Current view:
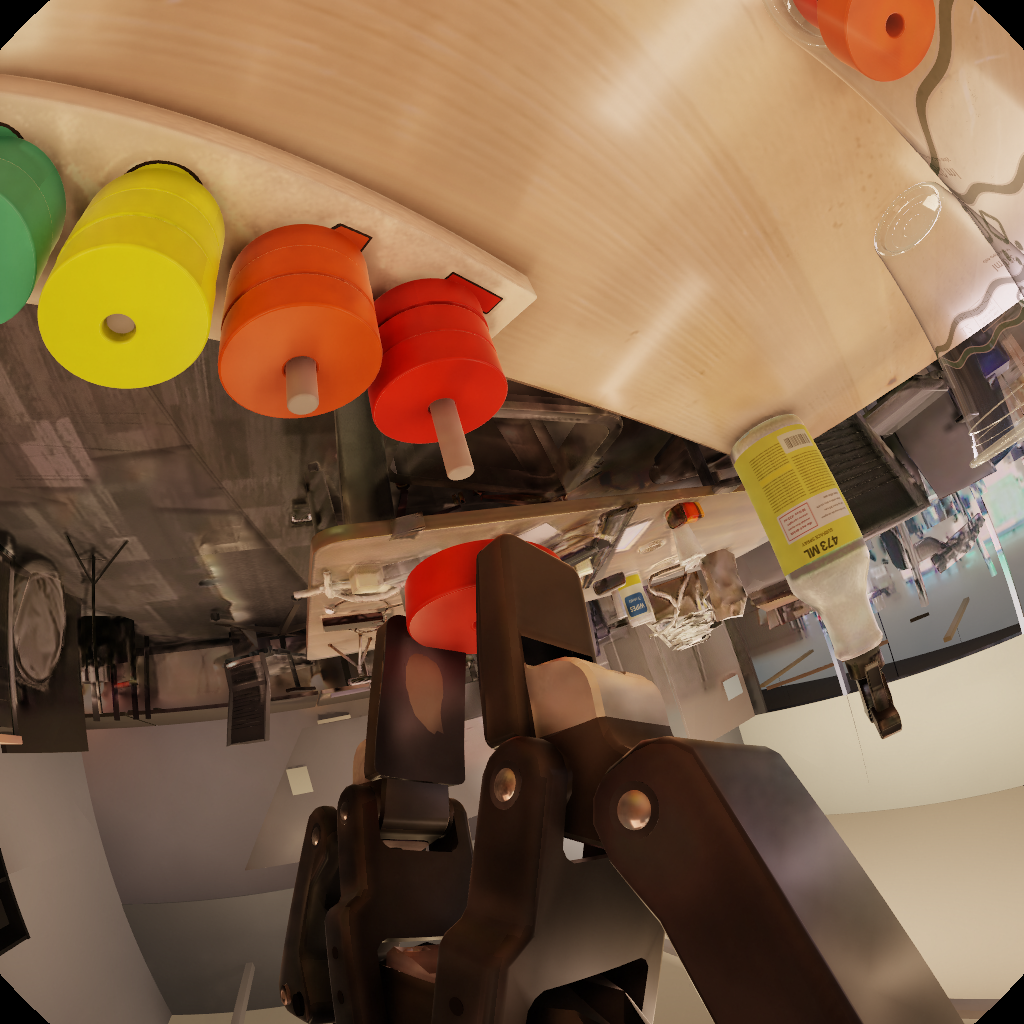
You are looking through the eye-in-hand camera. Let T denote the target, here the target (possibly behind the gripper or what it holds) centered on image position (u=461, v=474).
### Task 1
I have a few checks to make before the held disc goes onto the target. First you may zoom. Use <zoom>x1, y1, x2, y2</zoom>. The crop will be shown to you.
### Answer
<zoom>320, 370, 590, 640</zoom>
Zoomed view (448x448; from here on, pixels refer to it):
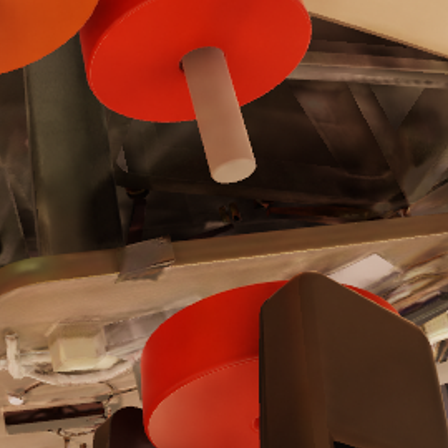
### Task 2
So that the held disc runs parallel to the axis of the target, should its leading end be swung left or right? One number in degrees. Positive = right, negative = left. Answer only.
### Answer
-7
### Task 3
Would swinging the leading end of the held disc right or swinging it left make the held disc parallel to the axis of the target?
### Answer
left
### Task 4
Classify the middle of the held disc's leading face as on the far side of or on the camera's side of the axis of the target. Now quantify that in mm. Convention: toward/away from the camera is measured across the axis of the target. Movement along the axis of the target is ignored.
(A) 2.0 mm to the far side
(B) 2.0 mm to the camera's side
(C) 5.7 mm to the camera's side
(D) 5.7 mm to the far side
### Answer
A
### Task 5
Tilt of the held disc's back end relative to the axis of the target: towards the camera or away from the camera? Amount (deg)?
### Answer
towards, 16°
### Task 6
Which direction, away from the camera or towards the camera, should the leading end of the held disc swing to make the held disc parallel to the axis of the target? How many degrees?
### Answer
towards, 16°
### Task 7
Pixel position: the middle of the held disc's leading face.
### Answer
(273, 354)
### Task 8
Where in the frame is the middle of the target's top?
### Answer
(234, 172)
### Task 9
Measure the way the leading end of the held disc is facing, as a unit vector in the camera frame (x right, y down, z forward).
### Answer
[-0.16, -0.78, 0.60]
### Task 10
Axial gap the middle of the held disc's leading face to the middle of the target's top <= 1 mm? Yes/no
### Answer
no
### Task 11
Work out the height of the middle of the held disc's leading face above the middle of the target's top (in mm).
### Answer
27.4 mm
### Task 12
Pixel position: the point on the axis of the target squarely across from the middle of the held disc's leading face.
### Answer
(285, 347)
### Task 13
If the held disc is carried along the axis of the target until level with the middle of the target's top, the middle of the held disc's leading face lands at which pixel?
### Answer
(224, 181)
